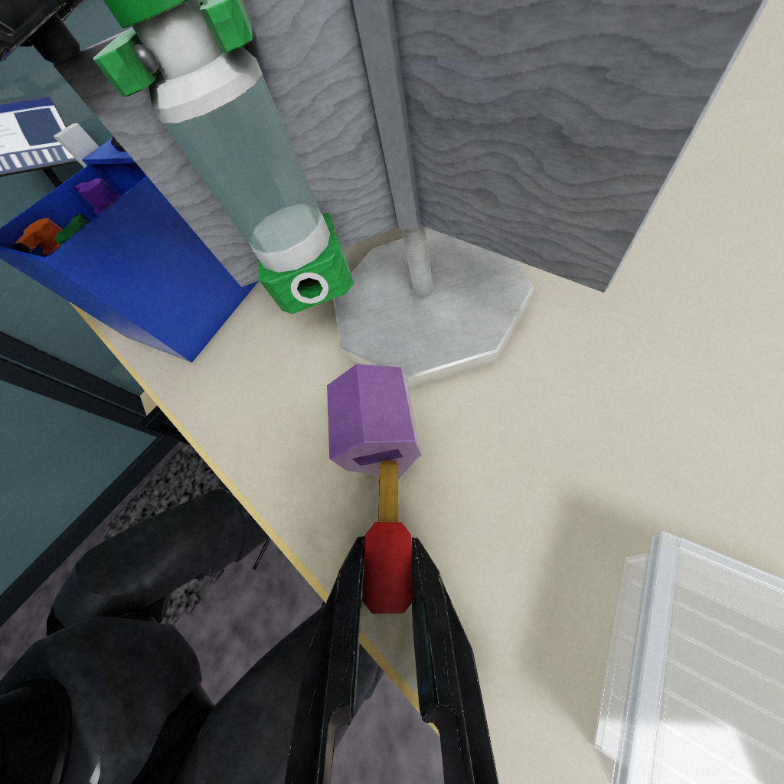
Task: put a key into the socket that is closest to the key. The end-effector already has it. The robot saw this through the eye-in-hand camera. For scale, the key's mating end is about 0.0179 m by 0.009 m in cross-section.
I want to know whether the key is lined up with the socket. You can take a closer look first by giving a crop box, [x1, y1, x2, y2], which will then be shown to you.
[300, 400, 500, 600]
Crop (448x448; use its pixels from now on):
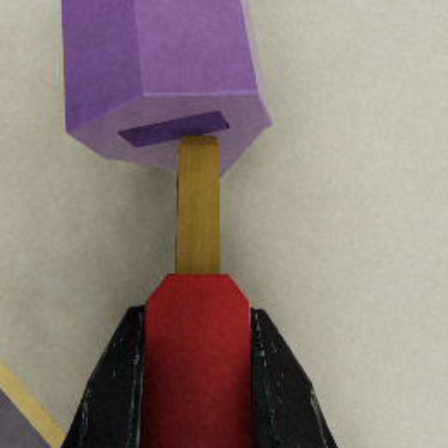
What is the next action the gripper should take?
Tilt the key's back end 8.3° right, pivoting on its leading end. Twist it 15.5° counterclockwise, as seen from its back end. Move the key 4.9 mm left. Then slide it straight in.
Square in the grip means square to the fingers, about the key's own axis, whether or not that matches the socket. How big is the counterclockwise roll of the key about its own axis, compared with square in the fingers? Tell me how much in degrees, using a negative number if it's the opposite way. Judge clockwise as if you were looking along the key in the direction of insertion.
0.9
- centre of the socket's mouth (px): (175, 129)
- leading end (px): (198, 136)
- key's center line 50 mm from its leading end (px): (196, 403)
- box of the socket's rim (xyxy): [115, 109, 231, 148]
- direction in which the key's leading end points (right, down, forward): [0.00, -0.87, 0.50]
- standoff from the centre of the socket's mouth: 2.2 mm
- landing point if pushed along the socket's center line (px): (197, 126)
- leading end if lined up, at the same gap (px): (176, 139)
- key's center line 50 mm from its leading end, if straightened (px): (235, 400)
